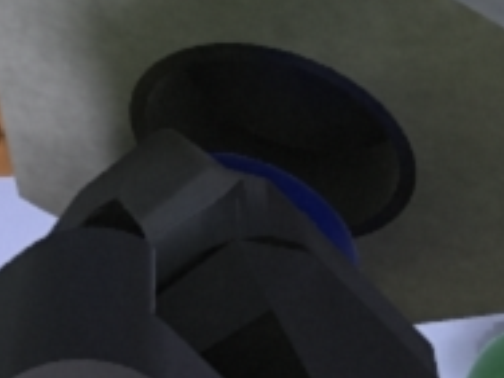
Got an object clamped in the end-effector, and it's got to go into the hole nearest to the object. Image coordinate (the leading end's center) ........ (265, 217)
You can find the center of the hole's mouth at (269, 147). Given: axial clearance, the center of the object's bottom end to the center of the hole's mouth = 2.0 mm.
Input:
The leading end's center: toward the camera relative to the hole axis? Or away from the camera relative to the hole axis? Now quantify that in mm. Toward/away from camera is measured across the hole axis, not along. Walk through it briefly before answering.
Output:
Leading end at (265, 217), hole at (269, 147)
Gap along the axis ≈ 2.0 mm
Pushed straight in, it lands at (269, 204)
Its miss has a component of 53.7 px away from the camera
Scale that way ≈ 5.19 px/mm
Offset = 53.7 / 5.19 = 10.3 mm
=> 10.3 mm away
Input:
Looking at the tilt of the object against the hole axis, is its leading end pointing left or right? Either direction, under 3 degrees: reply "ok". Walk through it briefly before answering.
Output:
Leading end at (265, 217)
10 mm back along its center line: (228, 283)
If it were straight, that would be at (242, 286)
The difference has a component of 13.3 px left
At about 8.83 px/mm, that's 13.3 / 8.83 = 1.5 mm
Its tail end leans asin(1.5 / 10) = 9° that way, so its leading end points right
=> Right
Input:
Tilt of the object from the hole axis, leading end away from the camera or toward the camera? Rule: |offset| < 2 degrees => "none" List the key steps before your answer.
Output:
If it were straight, the object would be seen about 54° from end-on
It's seen about 59° from end-on
Its tail end leans 59 - 54 = 5° away from the camera, so its leading end points toward the camera
=> Toward
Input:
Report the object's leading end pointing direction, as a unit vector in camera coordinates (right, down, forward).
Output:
[0.45, -0.65, 0.61]
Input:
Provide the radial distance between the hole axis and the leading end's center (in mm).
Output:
10.6
